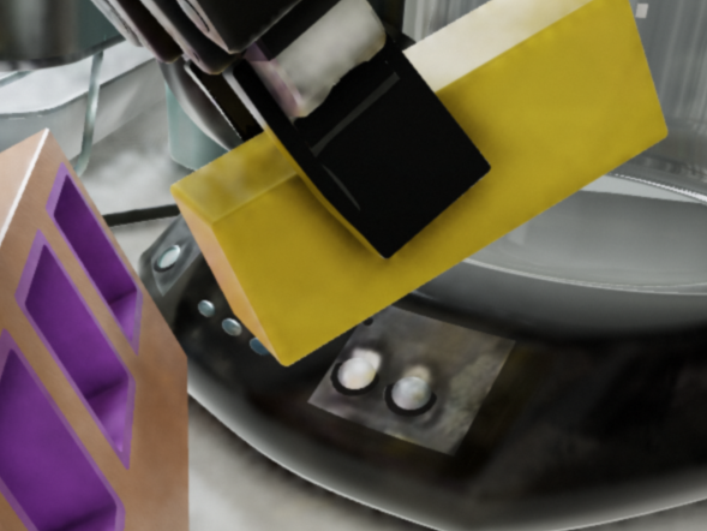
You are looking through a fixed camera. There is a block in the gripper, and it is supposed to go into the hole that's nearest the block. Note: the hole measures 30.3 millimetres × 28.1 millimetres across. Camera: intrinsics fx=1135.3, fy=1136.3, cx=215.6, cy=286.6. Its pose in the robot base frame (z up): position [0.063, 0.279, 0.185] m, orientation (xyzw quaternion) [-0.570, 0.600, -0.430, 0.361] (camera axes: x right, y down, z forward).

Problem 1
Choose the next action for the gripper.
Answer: Swing the block's tail end 4° toward the bottom of the picture and 15° toward the viewer, pivoting on its leading end. Roll it 4° clockwise, as seen from its tail end. Move the block 3.4 mm toward the viewer. Then push it straight in.

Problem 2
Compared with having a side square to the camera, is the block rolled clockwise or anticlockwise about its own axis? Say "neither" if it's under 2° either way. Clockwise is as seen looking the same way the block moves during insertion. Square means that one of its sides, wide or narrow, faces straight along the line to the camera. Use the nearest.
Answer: Anticlockwise

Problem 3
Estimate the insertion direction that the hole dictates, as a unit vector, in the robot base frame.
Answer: [0.06, 0.85, -0.52]

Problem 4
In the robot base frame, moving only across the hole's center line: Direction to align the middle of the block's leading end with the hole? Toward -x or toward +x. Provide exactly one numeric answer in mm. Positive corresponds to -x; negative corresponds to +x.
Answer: 3.0

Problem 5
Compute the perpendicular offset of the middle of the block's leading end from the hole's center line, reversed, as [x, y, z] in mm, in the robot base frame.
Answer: [-3.0, 1.0, 1.4]

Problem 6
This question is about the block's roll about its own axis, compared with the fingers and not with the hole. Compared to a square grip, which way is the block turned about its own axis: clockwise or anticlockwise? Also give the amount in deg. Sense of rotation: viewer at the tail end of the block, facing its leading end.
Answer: Anticlockwise, 9°

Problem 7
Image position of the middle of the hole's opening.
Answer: [81, 344]

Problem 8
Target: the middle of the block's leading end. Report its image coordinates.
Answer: [224, 275]

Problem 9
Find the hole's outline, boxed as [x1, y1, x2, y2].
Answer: [24, 242, 129, 454]

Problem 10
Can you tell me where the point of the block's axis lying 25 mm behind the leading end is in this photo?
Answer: [347, 202]

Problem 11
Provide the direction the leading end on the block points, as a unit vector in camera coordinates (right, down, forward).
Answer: [-0.86, 0.51, -0.11]

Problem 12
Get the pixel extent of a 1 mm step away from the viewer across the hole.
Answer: 1.7

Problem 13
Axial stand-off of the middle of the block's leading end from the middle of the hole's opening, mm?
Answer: 26.8 mm

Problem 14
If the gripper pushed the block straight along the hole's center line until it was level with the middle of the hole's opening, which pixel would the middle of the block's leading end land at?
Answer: [87, 344]

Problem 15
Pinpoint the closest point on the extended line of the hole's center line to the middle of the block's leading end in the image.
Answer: [220, 274]
